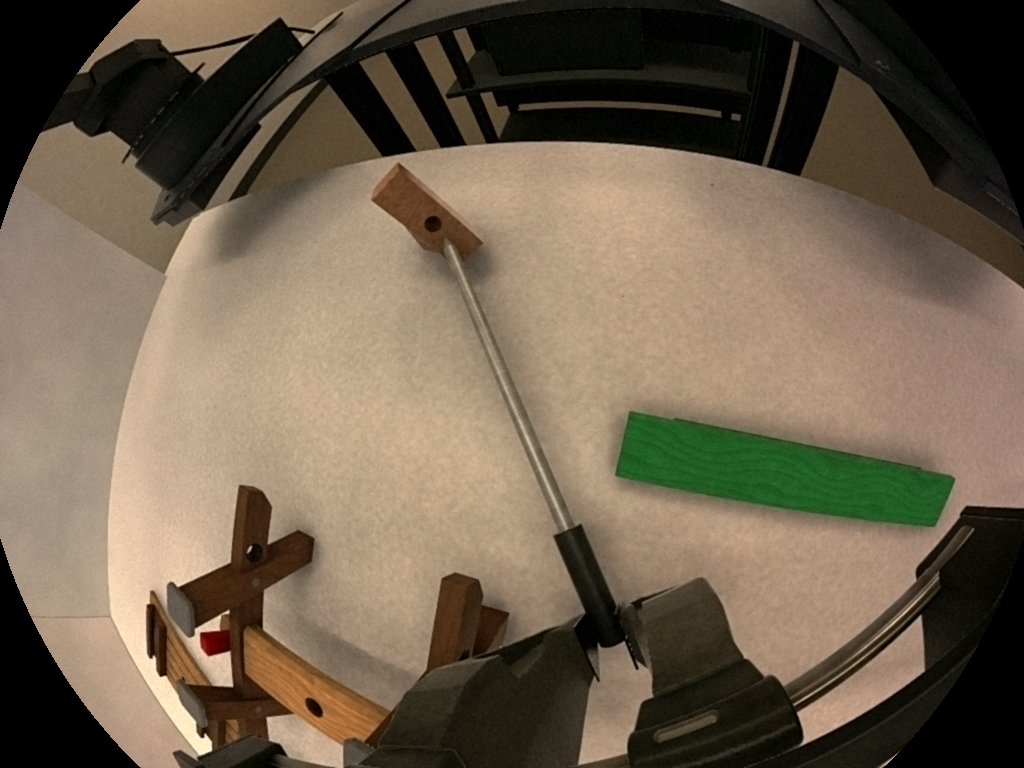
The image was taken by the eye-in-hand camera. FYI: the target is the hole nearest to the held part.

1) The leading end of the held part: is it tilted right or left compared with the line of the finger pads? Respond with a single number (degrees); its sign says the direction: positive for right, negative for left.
0
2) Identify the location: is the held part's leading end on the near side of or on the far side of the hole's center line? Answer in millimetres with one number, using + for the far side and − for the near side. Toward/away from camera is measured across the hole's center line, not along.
9.3
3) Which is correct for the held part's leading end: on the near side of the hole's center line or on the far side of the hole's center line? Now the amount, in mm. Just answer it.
far side, 9.3 mm
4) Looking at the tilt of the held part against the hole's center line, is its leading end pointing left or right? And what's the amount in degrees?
left, 1 deg
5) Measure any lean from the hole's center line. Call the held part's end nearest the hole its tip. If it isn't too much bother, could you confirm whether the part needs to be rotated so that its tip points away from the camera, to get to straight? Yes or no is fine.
Yes
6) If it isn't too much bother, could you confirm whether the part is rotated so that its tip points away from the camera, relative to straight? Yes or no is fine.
No
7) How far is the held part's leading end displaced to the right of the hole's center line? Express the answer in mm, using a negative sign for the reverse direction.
3.2
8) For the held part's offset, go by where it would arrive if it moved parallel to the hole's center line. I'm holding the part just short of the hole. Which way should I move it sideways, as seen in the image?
Left.
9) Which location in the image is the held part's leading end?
(446, 239)
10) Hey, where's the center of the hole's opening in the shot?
(433, 224)
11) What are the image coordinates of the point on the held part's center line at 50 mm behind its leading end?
(479, 320)
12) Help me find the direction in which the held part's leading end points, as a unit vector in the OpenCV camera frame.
[-0.37, -0.87, 0.34]
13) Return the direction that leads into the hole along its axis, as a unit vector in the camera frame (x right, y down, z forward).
[-0.28, -0.66, 0.70]
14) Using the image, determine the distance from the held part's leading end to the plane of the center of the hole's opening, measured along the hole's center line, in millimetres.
2.3 mm
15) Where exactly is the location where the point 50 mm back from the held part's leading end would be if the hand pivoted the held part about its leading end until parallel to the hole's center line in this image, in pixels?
(464, 284)
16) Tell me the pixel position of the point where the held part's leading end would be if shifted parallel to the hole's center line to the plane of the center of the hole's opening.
(445, 238)
